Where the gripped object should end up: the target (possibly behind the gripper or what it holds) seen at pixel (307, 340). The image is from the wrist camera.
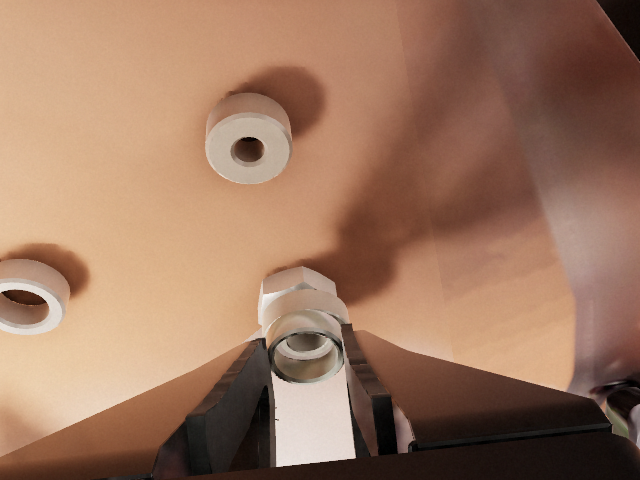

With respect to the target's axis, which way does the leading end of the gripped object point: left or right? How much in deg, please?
Right, 1°

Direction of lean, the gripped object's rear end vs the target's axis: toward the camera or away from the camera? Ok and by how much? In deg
Toward, 8°

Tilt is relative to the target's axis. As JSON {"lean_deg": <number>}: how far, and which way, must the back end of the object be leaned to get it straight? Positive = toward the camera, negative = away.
{"lean_deg": -8}

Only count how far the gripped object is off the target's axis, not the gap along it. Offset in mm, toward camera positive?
8 mm

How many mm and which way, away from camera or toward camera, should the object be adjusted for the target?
8 mm away from the camera.

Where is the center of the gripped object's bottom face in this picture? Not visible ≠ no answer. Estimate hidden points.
[304, 337]

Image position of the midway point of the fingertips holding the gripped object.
[306, 357]

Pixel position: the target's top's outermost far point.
[309, 367]

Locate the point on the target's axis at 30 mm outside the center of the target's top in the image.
[317, 452]

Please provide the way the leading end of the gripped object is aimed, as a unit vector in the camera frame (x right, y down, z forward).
[-0.06, -0.57, 0.82]

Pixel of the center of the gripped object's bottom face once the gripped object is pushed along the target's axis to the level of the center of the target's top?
[303, 318]
